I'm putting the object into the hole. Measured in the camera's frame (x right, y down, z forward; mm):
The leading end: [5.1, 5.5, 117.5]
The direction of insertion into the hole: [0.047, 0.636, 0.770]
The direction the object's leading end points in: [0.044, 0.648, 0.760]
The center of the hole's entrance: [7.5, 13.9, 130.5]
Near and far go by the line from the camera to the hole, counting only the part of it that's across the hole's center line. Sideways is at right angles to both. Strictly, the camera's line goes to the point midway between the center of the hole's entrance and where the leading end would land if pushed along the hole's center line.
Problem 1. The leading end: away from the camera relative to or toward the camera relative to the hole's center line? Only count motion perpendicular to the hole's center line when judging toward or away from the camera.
toward
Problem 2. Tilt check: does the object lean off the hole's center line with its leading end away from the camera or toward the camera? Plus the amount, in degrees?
toward, 1°
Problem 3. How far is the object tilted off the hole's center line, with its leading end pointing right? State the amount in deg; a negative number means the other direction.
0
